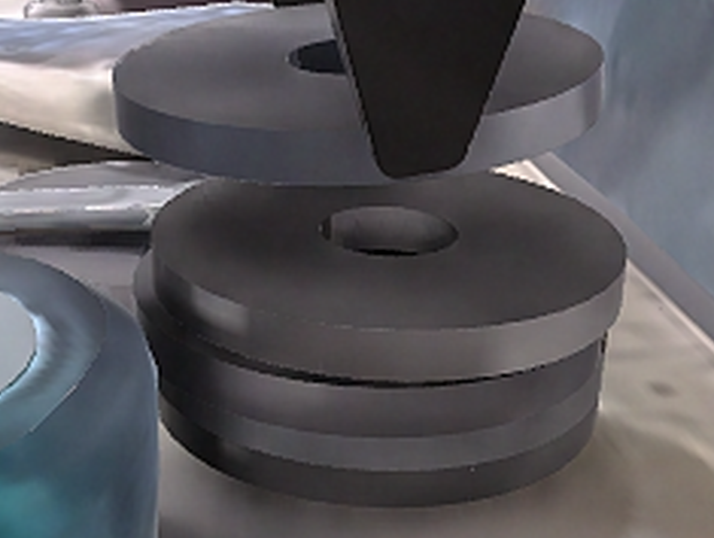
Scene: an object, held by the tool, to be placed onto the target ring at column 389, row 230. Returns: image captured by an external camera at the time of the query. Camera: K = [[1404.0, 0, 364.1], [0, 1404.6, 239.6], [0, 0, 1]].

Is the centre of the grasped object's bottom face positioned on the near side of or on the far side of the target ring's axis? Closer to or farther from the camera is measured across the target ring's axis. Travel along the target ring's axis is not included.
far side
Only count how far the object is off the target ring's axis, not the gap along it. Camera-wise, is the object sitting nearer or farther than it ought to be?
farther
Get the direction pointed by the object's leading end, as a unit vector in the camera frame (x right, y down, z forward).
[0.04, 0.92, 0.38]
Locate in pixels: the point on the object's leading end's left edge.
(120, 110)
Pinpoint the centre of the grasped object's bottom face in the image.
(359, 103)
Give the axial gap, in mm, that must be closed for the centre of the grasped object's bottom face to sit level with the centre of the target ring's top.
19.4 mm
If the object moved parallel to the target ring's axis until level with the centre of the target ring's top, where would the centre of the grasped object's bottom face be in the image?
(354, 221)
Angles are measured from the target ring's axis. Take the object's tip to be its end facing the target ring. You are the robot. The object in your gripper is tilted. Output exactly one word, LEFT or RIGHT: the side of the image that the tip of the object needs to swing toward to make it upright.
LEFT
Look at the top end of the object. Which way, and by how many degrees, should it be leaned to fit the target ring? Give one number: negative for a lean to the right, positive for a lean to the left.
-5°
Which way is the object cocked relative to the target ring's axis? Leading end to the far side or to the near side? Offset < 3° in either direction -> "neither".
neither
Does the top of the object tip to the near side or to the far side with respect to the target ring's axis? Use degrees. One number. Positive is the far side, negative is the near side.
-1
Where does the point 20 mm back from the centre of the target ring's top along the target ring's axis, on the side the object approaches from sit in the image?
(395, 107)
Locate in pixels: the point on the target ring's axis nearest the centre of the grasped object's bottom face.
(395, 111)
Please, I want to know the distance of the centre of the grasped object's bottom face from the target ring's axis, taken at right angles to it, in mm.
6.5
